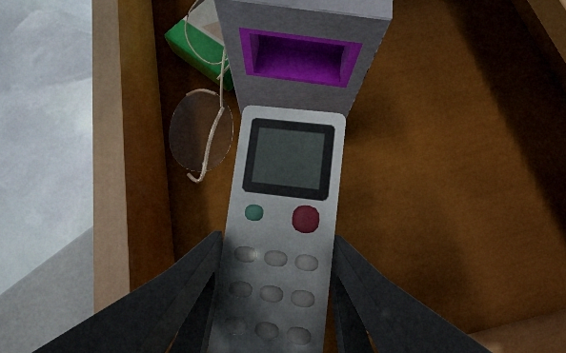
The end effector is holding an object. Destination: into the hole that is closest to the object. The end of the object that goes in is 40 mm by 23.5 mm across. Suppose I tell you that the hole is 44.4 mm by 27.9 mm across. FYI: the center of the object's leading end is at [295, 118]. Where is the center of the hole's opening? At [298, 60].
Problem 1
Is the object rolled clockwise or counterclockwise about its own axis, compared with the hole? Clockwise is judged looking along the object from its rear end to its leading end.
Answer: Counterclockwise

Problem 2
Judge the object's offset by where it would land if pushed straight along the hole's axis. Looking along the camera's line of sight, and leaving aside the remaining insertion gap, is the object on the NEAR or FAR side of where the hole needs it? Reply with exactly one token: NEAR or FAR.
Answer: NEAR

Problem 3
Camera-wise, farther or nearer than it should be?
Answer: Nearer

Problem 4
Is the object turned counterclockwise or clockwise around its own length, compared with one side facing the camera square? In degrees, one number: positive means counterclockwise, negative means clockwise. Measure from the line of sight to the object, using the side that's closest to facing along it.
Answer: 5

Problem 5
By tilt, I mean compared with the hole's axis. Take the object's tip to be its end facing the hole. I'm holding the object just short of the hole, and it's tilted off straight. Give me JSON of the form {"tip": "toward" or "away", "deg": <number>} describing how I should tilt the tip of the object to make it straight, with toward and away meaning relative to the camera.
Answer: {"tip": "away", "deg": 10}

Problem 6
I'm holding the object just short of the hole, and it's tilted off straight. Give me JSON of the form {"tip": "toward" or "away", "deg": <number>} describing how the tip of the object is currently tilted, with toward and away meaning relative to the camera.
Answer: {"tip": "toward", "deg": 10}

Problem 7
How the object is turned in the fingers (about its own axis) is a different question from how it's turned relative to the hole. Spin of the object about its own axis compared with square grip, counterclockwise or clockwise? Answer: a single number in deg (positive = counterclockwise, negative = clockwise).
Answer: 6

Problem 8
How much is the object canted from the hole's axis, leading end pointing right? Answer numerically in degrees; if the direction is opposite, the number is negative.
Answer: -1

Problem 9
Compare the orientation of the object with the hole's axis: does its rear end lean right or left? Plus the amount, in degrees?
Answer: Right, 1 deg
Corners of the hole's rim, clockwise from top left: [249, 33], [351, 46], [339, 83], [253, 72]
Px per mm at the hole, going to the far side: 1.4
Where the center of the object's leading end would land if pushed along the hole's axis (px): [304, 55]
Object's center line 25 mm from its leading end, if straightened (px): [287, 174]
